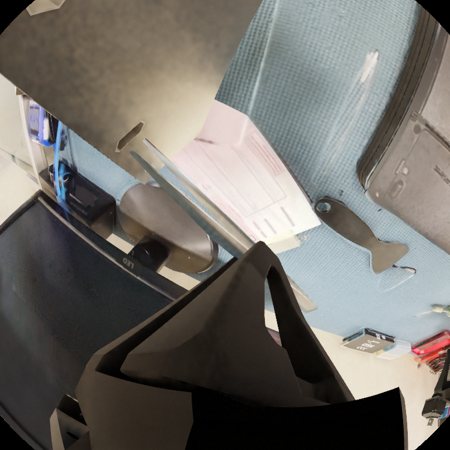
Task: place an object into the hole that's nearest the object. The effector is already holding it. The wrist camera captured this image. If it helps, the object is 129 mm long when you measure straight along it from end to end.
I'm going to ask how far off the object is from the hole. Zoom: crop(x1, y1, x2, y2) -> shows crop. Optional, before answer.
crop(90, 90, 200, 200)
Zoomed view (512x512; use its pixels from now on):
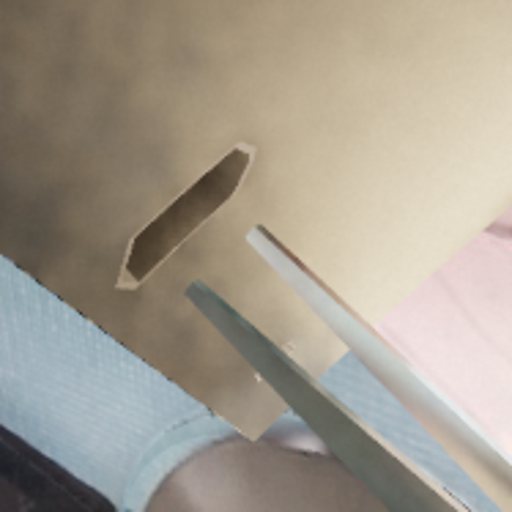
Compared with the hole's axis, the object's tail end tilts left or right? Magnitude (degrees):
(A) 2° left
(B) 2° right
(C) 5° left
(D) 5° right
B
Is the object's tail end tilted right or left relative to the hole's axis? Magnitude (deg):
Right, 2°
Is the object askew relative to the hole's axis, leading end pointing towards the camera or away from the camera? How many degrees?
Towards, 3°
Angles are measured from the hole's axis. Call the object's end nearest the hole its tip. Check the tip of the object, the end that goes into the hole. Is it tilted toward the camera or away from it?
Toward the camera
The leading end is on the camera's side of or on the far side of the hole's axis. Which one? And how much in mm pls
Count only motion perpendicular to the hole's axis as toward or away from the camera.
0 mm
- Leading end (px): (220, 256)
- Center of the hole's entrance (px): (184, 216)
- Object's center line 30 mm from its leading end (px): (459, 484)
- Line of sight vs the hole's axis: 67°
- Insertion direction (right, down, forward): [-0.68, -0.70, -0.23]
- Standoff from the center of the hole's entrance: 5 mm
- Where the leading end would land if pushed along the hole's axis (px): (183, 218)
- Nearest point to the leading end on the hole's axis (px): (220, 254)
